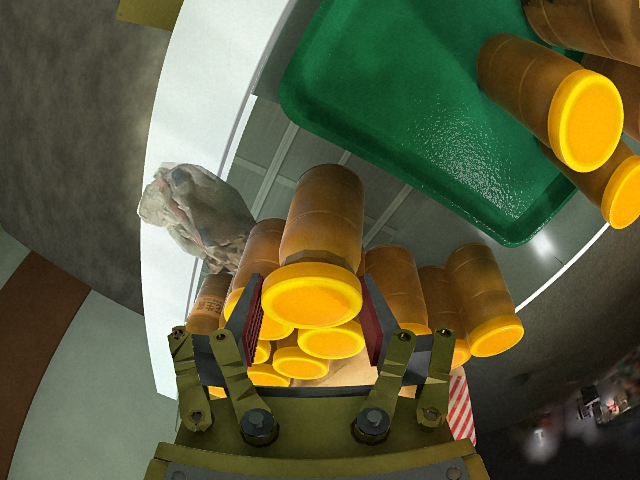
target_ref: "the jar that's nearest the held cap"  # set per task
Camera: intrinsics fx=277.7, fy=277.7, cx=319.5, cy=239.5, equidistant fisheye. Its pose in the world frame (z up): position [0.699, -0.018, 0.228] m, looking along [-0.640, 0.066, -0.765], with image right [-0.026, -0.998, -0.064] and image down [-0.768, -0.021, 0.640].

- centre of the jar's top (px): [315, 285]
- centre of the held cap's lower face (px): [311, 292]
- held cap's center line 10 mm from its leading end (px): [311, 307]
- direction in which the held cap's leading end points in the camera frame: [-0.02, -0.73, 0.69]
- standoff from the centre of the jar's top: 16 mm
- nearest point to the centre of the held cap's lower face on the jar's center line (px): [313, 304]
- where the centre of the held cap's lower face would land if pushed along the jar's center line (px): [313, 273]
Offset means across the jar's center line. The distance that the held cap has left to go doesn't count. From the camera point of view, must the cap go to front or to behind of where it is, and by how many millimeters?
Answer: To behind, 11 mm
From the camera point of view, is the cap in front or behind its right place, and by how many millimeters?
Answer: In front, 11 mm
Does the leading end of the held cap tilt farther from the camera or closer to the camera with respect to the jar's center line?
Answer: closer
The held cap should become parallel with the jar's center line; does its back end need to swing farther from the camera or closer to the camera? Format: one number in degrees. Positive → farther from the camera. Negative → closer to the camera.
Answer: -6
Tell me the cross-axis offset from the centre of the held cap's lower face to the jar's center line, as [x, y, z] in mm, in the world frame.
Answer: [-11.4, -0.7, 0.0]
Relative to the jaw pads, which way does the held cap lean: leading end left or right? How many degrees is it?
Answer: 0°
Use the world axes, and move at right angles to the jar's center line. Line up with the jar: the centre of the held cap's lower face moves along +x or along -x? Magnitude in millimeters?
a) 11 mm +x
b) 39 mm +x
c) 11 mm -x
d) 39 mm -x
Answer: c
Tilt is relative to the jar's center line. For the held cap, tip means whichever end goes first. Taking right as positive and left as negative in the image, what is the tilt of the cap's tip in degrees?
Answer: -5°
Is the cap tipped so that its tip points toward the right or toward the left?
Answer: Its tip points toward the left.
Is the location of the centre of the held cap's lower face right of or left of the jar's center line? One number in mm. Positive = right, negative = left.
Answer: -2
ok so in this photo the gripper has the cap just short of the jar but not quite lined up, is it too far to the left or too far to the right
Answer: too far to the left
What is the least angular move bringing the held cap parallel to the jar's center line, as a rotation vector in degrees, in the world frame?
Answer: [-5, 7, 0]
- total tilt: 8°
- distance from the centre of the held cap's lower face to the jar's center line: 11 mm
